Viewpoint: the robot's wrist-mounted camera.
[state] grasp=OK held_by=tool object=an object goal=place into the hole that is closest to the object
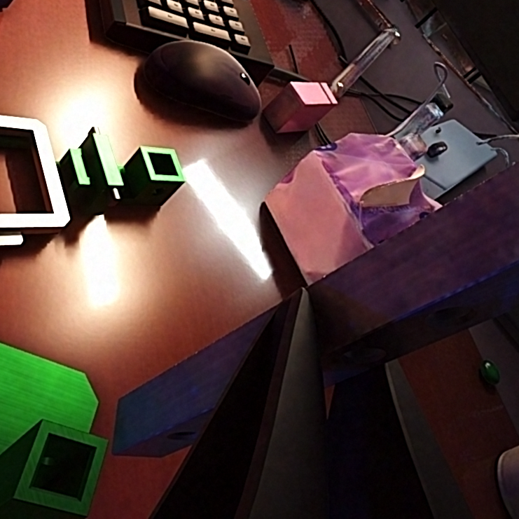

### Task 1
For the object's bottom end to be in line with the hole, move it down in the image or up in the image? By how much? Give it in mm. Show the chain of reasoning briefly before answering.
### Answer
Leading end at [135, 430], hole at [64, 466]
Gap along the axis ≈ 49.3 mm
Pushed straight in, it lands at [57, 485]
Its miss has a component of 19.4 px down in the image
Scale that way ≈ 3.55 px/mm
Offset = 19.4 / 3.55 = 5.5 mm
So: up, 5.5 mm

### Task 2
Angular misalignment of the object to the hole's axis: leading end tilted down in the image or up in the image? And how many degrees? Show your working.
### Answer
Leading end at [135, 430]
50 mm back along its center line: [238, 378]
If it were straight, that would be at [243, 354]
The difference has a component of 23.6 px down in the image
At about 4.12 px/mm, that's 23.6 / 4.12 = 5.7 mm
Its tail end leans asin(5.7 / 50) = 7° that way, so its leading end points up in the image
So: up, 7°

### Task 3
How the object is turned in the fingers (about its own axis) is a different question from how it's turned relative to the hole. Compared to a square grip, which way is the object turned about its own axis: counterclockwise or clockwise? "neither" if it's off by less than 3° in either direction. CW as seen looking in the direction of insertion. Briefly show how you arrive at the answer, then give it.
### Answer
Across its leading end, its midline runs from [132, 456] to [138, 405]
Square in the fingers, that would run from [127, 456] to [142, 406]
So it's rolled about 12° counterclockwise
So: counterclockwise

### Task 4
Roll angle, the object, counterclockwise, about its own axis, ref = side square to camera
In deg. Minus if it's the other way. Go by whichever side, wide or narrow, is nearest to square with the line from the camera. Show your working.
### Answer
Across its leading end, its midline runs from [132, 456] to [138, 405]
Square to the camera, that would run from [143, 454] to [127, 407]
So it's rolled about 28° clockwise
So: -28

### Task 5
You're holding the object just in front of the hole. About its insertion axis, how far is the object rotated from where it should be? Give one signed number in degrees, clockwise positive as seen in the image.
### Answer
-12°
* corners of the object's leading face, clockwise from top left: [115, 402], [159, 407], [155, 457], [108, 455]
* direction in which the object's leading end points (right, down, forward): [-0.65, 0.50, 0.57]
